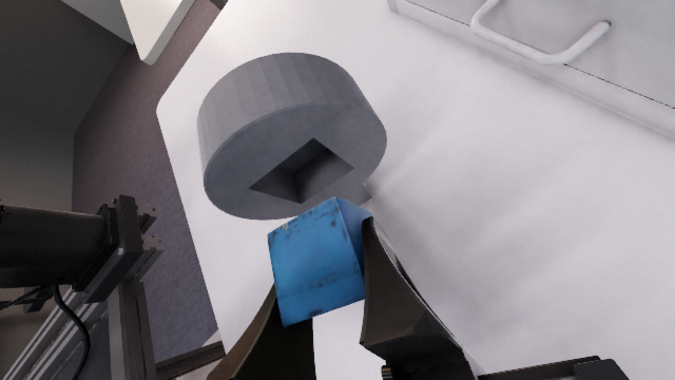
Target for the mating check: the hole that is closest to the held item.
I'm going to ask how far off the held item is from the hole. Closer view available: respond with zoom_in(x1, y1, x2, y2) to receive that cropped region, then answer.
zoom_in(160, 50, 470, 360)
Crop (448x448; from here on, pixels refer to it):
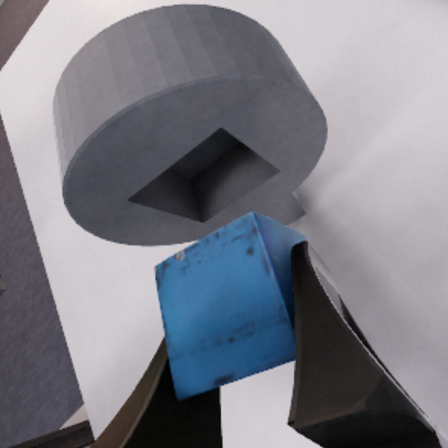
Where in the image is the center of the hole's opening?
(210, 184)
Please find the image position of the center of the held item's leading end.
(234, 248)
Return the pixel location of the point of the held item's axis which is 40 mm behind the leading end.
(262, 342)
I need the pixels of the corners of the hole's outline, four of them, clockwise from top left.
(126, 200), (221, 127), (281, 171), (203, 223)
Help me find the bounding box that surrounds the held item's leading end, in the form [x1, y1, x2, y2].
[151, 208, 305, 274]
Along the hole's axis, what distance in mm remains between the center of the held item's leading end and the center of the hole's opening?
30 mm
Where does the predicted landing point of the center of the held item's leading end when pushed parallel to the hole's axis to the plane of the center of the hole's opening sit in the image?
(213, 192)
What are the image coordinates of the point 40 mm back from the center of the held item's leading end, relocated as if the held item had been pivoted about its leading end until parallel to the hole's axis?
(269, 339)
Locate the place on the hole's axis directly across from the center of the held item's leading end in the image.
(232, 242)
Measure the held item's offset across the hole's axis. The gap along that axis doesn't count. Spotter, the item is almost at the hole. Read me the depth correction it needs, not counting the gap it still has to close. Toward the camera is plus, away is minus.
+8 mm
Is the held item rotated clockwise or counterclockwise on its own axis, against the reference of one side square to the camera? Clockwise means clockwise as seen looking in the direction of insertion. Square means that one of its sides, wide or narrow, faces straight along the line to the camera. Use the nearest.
counterclockwise
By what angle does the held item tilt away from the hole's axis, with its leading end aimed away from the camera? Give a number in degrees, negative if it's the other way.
0
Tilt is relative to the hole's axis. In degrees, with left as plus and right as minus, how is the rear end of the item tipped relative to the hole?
+4°
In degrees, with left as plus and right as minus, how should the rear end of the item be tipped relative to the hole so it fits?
-4°
